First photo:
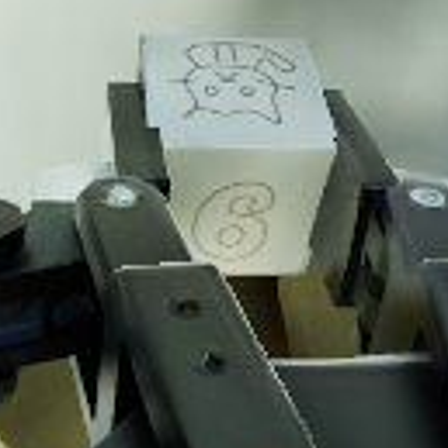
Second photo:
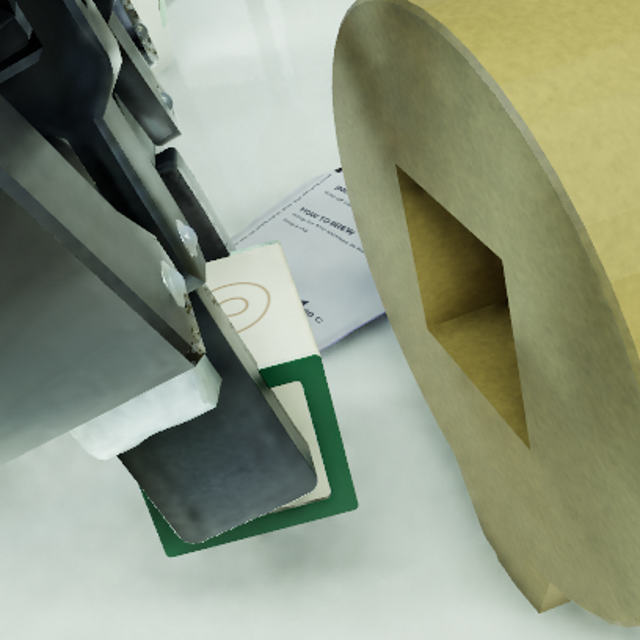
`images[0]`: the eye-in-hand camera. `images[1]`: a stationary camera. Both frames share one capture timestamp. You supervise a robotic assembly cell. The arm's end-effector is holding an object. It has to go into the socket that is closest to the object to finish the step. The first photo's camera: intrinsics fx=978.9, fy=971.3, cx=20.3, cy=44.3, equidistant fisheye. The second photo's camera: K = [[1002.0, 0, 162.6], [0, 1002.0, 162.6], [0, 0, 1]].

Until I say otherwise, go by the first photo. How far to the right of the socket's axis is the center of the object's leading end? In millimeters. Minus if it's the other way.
0.5
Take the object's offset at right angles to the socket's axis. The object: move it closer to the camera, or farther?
Closer
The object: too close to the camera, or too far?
Too far
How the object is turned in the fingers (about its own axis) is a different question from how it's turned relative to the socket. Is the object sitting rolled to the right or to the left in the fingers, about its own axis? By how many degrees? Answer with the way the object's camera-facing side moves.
left, 1°
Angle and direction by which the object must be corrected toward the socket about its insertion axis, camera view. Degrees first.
2° counterclockwise
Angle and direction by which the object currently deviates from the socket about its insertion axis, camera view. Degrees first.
2° clockwise
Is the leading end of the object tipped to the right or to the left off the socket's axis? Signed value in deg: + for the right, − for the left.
-8
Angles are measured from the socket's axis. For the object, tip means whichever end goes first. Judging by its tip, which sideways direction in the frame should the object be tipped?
Right
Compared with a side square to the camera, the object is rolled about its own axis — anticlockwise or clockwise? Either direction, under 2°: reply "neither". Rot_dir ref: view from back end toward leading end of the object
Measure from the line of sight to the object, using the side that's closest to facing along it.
anticlockwise
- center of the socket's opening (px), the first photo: [211, 310]
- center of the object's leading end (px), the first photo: [212, 214]
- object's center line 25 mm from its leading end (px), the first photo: [231, 109]
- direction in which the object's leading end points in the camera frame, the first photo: [0.00, 0.82, 0.58]
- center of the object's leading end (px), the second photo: [317, 367]
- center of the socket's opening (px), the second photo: [459, 299]
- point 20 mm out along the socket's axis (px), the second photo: [338, 344]
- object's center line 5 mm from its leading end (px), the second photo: [286, 376]
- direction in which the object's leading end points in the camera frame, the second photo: [0.96, -0.27, -0.05]
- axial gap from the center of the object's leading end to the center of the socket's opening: 23.8 mm
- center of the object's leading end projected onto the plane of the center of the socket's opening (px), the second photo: [459, 314]
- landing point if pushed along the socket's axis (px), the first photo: [213, 296]
